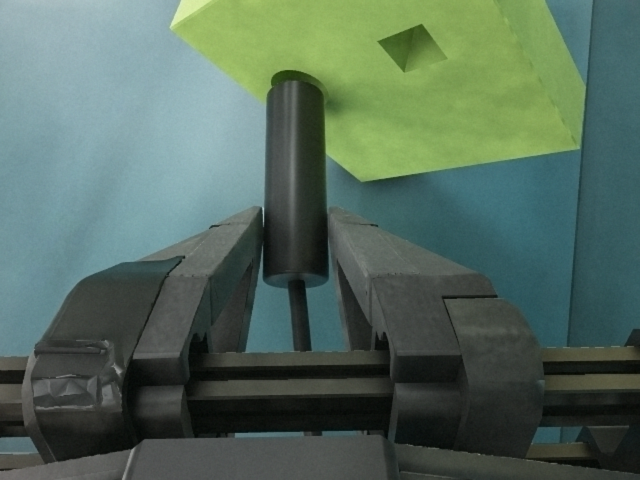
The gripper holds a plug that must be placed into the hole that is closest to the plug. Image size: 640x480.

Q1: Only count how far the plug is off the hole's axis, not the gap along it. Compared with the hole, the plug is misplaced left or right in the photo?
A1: Left
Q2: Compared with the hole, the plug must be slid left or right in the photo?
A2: Right
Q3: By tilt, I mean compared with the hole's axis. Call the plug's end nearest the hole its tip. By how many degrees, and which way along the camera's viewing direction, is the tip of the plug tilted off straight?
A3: 5° away from the camera
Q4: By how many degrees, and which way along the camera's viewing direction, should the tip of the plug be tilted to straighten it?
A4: 5° toward the camera
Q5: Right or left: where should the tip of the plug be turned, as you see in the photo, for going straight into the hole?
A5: right
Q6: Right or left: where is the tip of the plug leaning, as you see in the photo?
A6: left
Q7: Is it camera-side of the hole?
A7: Yes.
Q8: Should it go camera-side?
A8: No.
